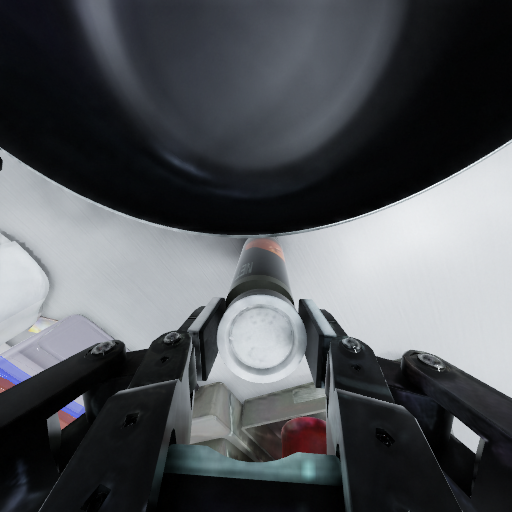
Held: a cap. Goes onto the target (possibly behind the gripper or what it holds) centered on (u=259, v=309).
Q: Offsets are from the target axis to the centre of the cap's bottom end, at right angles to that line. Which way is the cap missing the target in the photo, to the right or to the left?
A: It's missing it to the right.

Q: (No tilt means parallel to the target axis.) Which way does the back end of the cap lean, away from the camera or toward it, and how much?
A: Toward the camera, 21.4 degrees.

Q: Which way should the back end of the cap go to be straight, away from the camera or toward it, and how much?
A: Away from the camera, 21.4 degrees.

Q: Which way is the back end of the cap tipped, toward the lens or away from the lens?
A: Toward the lens
